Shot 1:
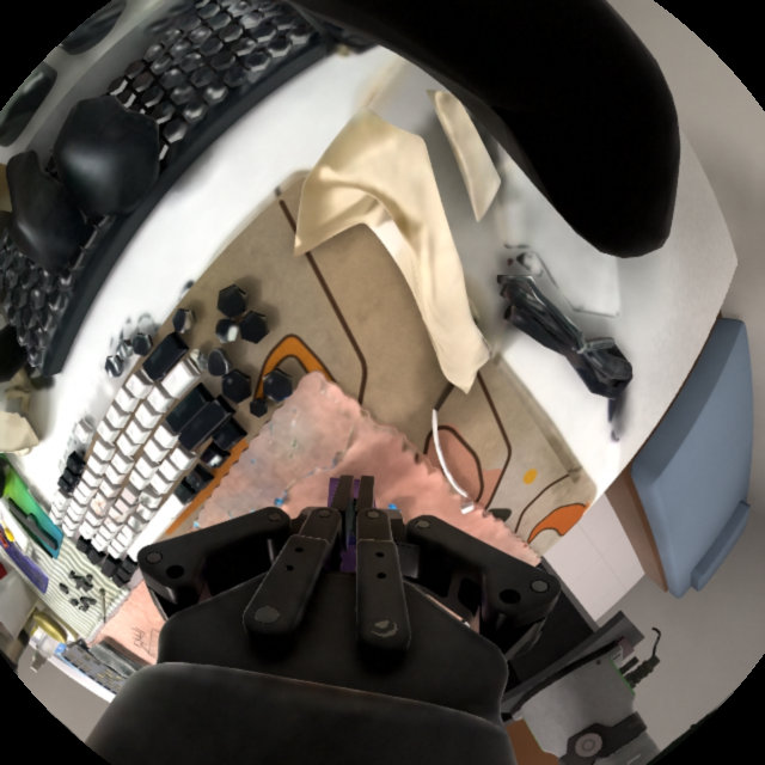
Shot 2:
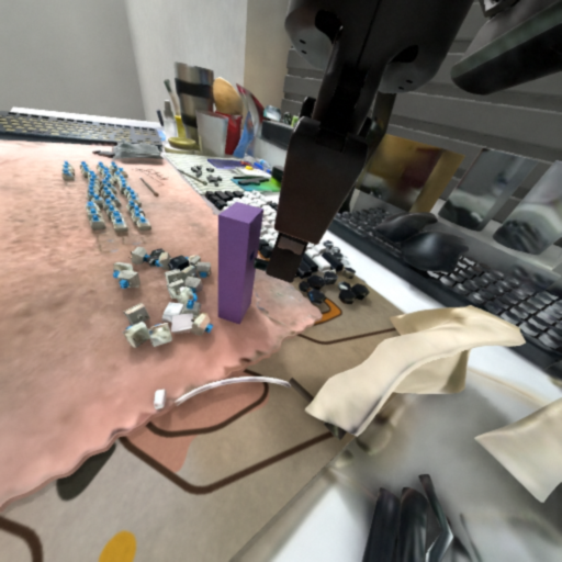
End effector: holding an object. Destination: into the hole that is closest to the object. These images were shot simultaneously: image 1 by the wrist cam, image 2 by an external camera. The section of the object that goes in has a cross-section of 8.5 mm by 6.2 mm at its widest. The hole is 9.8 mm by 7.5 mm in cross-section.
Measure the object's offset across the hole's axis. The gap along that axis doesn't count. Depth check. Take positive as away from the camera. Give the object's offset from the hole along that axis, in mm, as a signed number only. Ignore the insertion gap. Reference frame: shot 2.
+2.6

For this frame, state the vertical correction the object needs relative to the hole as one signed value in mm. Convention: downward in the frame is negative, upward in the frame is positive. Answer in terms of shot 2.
+3.8 mm

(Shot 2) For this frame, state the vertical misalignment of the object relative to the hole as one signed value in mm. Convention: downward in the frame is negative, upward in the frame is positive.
-3.8 mm

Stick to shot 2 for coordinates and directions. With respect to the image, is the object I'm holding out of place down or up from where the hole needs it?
down
